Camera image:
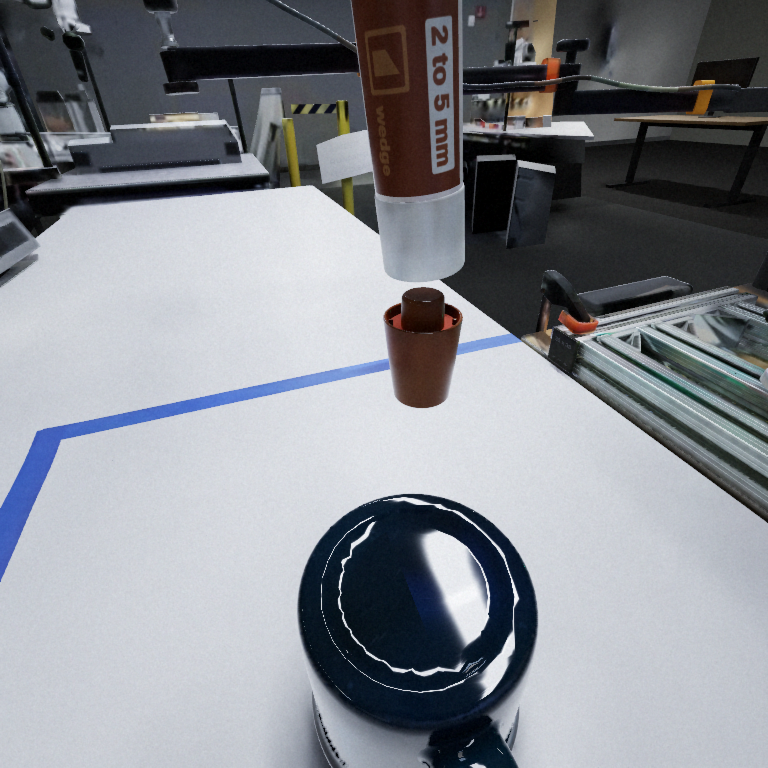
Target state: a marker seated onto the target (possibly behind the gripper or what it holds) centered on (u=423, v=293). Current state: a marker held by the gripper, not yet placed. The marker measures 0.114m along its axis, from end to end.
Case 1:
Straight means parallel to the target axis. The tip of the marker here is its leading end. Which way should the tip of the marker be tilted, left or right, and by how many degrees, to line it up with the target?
Left, 5 degrees
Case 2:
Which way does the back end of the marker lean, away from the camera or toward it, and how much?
Toward the camera, 5 degrees.
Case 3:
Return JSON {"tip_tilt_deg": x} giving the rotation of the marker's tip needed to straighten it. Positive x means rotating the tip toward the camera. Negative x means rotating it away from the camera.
{"tip_tilt_deg": 5}
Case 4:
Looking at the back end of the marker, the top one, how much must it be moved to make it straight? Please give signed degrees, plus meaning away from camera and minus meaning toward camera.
+5°
